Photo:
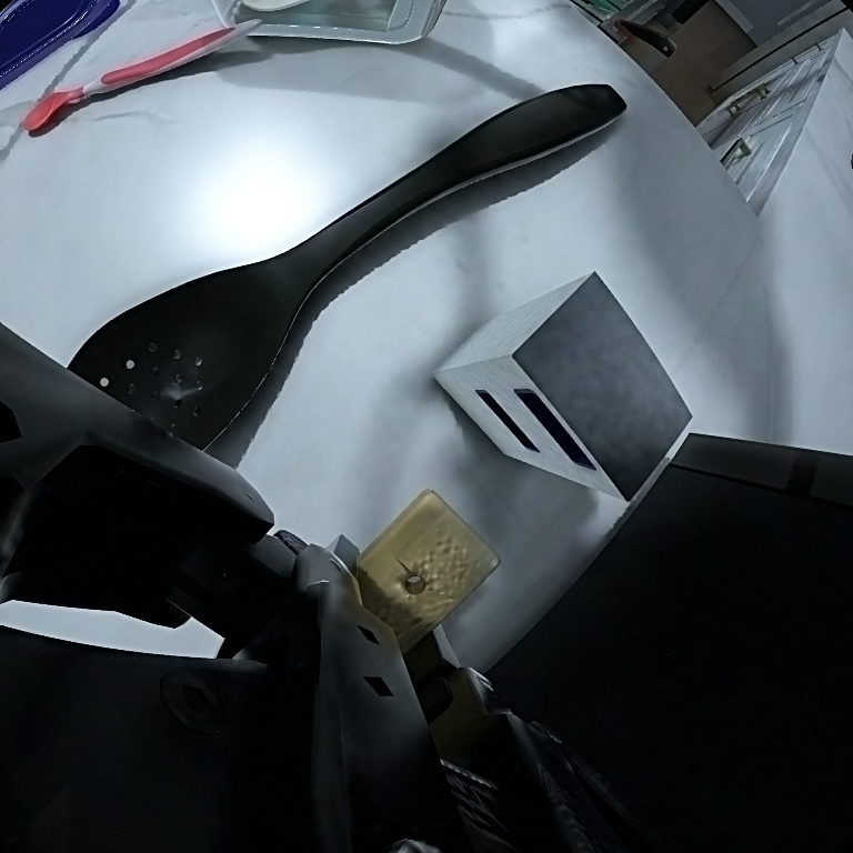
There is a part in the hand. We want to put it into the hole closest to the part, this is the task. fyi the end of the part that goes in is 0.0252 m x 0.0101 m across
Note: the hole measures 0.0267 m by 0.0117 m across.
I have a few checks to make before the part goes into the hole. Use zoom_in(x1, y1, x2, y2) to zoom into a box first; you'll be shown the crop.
zoom_in(310, 340, 650, 680)
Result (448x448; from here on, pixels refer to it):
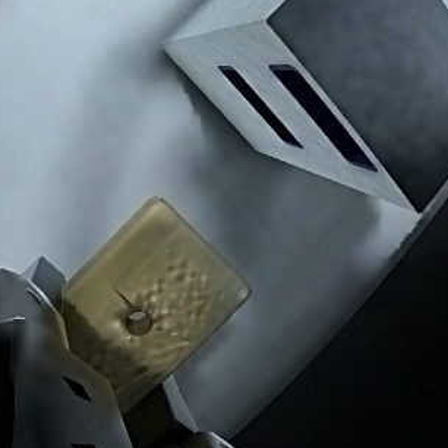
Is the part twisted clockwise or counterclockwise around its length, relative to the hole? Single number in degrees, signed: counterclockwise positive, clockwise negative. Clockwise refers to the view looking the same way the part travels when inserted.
8.7
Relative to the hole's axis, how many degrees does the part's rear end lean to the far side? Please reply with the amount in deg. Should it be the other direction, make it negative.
-0.8
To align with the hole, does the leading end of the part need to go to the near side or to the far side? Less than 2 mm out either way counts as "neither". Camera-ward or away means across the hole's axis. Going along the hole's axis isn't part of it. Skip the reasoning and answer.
far side
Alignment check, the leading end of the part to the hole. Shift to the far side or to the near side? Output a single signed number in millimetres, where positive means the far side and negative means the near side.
4.9
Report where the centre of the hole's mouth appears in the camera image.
(323, 118)
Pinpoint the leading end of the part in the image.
(206, 240)
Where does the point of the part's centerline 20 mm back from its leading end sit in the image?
(129, 315)
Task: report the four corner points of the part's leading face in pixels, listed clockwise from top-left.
(156, 191), (244, 276), (257, 290), (161, 196)
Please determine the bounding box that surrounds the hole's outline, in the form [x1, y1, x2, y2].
[271, 69, 375, 168]
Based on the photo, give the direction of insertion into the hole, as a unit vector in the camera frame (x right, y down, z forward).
[0.71, -0.70, 0.08]
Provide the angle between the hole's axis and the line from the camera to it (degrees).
73.2°
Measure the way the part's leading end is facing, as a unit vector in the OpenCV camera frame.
[0.71, -0.70, 0.09]
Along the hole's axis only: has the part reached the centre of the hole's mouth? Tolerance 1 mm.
no
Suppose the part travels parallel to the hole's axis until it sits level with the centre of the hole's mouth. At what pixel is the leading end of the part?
(327, 112)
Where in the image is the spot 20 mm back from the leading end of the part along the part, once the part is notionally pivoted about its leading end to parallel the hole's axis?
(129, 314)
